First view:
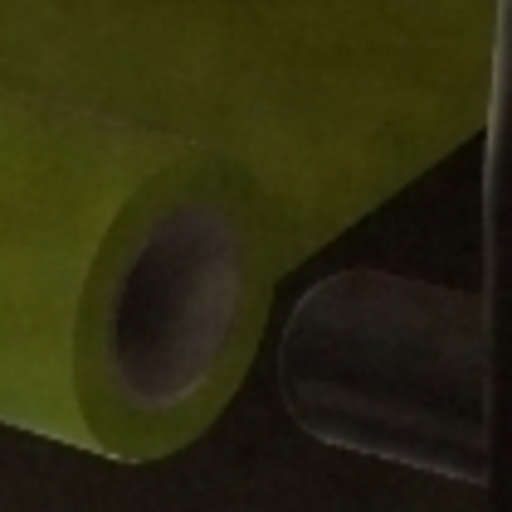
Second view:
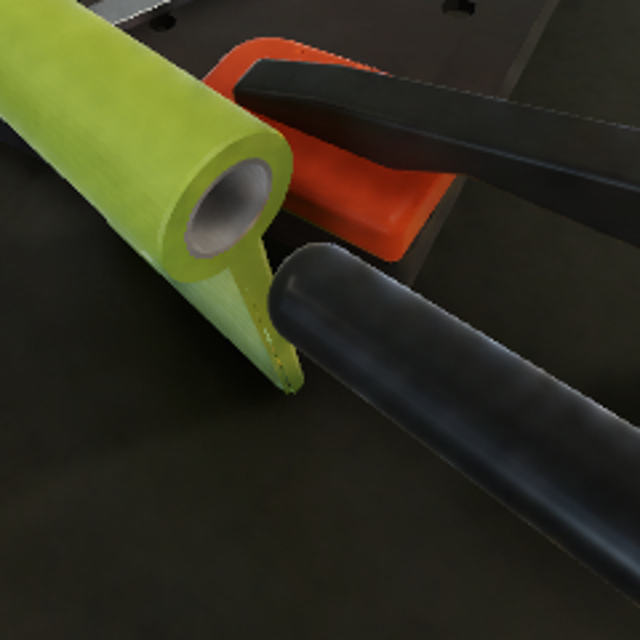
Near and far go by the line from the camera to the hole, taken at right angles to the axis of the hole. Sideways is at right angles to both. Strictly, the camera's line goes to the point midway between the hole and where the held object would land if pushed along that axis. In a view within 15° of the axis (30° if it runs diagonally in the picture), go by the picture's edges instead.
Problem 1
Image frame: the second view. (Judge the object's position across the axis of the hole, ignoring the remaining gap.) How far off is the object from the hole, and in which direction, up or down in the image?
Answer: 1.6 mm down
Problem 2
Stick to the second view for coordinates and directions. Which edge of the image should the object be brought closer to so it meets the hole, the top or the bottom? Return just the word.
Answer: top
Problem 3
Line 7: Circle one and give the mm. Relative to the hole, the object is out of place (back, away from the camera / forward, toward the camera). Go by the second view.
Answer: Back, away from the camera, 1.4 mm
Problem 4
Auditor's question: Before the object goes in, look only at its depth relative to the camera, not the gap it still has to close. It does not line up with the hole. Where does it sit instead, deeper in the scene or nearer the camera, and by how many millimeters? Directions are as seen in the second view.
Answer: Deeper in the scene, 1.4 mm
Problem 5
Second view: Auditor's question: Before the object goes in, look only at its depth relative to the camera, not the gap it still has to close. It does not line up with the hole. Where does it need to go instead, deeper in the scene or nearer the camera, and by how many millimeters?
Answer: Nearer the camera, 1.4 mm
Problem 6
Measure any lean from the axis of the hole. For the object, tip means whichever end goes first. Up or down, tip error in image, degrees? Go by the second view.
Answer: Down 5°
